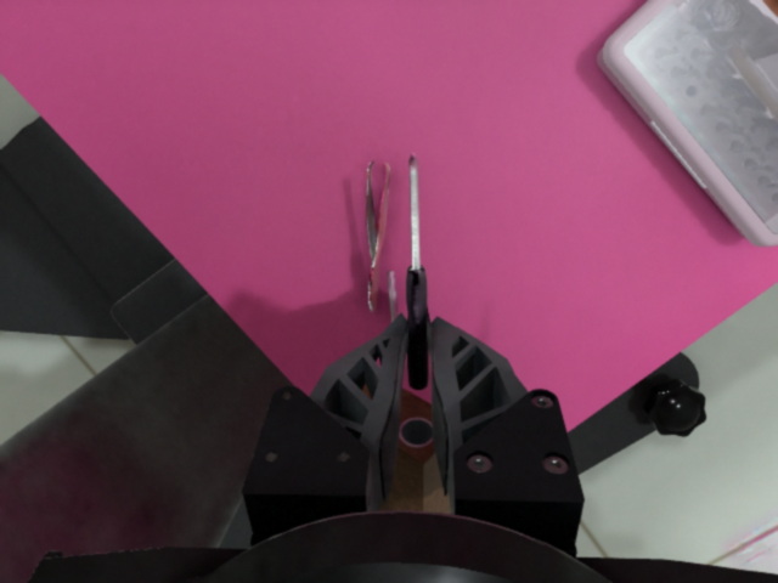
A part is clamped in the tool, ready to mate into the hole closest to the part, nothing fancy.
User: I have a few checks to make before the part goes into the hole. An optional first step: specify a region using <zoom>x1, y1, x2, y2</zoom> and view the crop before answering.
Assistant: <zoom>300, 290, 520, 510</zoom>
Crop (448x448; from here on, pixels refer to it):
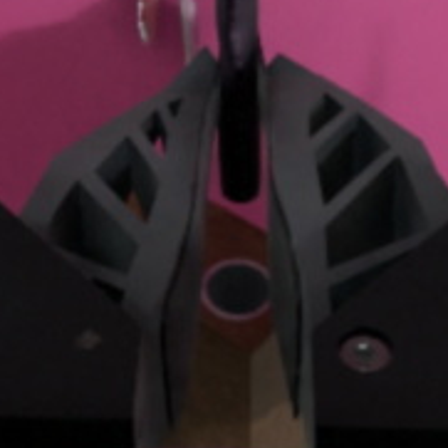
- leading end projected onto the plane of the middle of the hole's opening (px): [241, 282]
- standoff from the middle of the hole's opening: 23 mm

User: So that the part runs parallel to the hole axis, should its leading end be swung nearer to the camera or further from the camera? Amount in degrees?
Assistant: further, 5 degrees

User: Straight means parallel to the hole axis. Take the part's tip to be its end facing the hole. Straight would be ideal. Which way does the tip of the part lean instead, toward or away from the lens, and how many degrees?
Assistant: Toward the lens, 5°
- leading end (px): [241, 192]
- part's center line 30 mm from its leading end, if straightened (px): [240, 57]
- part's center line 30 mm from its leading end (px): [237, 47]
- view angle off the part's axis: 50 degrees
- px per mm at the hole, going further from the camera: 4.2
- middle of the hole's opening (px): [238, 288]

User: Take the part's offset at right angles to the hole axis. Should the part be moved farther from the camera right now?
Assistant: No

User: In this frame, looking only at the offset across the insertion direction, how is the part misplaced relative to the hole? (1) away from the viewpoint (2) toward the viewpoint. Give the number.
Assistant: 1
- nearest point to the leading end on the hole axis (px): [237, 198]
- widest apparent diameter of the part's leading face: 41 px
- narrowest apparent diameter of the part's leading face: 26 px
